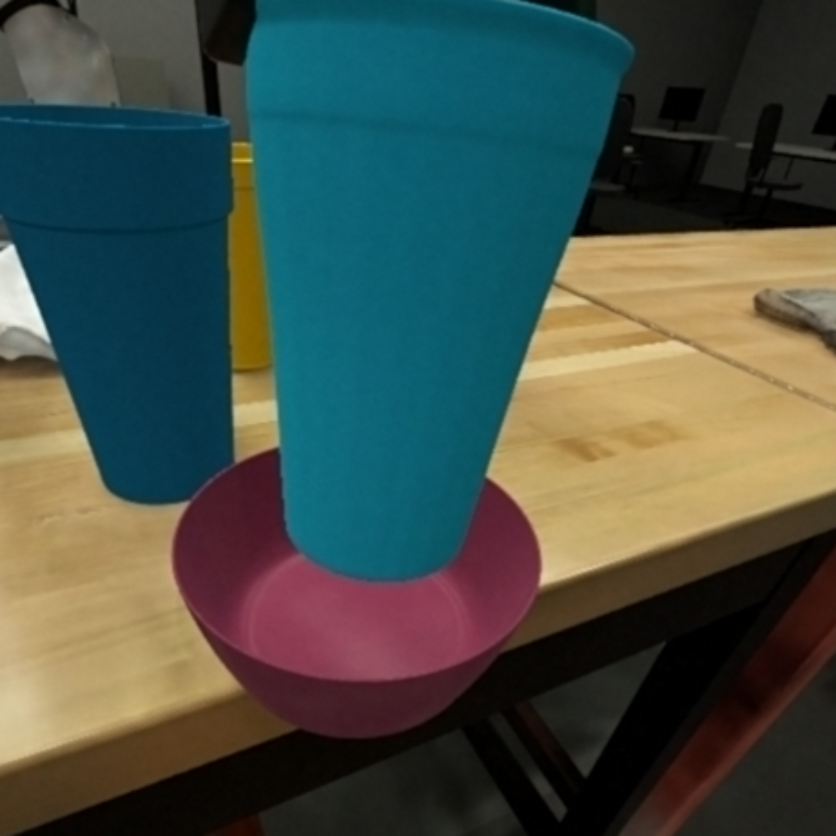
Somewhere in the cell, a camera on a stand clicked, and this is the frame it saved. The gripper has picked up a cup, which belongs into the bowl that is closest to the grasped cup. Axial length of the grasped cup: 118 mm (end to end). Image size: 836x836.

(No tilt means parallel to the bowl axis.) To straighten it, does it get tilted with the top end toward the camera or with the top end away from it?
Top toward

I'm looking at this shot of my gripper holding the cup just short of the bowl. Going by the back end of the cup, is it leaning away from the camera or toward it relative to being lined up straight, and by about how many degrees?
Away from the camera, 6°

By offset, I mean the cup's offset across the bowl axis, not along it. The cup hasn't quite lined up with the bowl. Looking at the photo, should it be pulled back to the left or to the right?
It should be pulled back to the left.

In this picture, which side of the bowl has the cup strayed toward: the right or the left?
It has strayed toward the right.

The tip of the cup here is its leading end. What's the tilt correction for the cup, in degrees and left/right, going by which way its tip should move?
2° right

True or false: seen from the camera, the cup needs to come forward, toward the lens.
False
